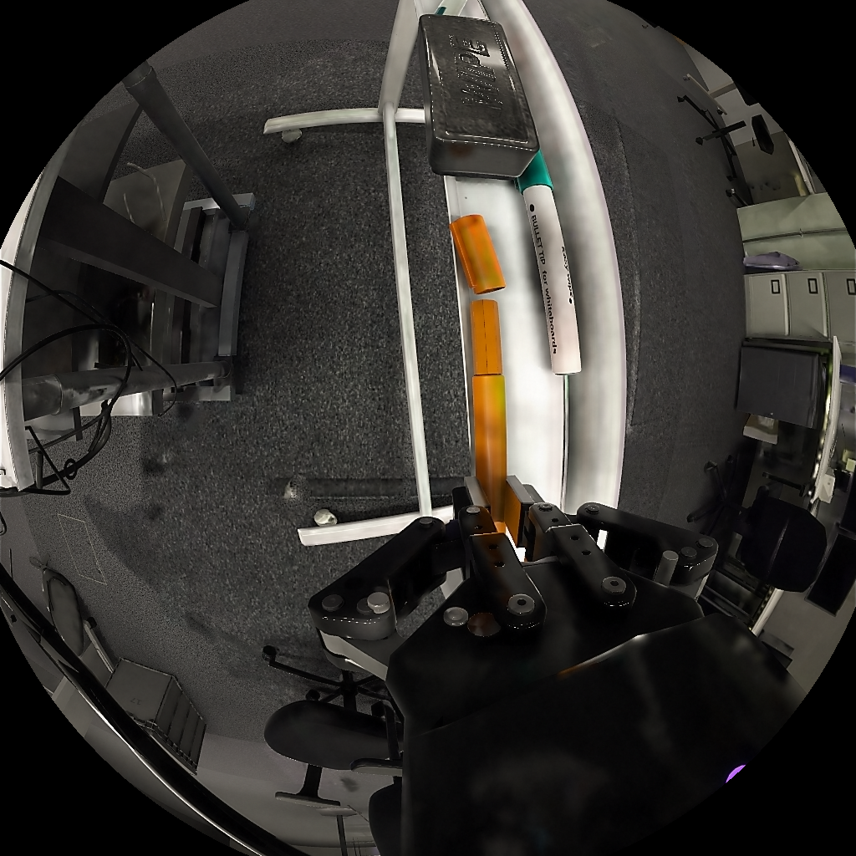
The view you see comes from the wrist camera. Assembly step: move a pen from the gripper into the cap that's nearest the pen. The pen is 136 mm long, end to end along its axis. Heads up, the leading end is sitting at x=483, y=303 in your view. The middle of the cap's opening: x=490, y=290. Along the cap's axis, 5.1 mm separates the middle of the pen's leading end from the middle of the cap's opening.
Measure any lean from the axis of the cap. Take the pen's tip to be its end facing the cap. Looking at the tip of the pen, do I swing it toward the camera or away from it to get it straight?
Toward
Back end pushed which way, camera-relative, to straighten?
Away from the camera.
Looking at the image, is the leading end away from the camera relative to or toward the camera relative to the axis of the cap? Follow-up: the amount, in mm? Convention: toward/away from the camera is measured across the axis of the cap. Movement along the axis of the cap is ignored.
Can't tell exactly from this view: somewhere between 16.0 mm toward and 5.0 mm away. I'd look again from closer, or from another side.
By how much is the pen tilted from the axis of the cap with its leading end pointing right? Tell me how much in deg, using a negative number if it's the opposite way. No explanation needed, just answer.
10
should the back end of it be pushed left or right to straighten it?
right
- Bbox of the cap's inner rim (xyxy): [475, 286, 505, 294]
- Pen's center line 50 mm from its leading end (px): x=489, y=404
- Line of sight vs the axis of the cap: 84°
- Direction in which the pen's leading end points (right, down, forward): [-0.05, -0.99, -0.12]
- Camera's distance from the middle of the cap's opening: 16.1 cm
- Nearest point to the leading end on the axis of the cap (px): x=493, y=300
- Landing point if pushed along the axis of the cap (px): x=480, y=293
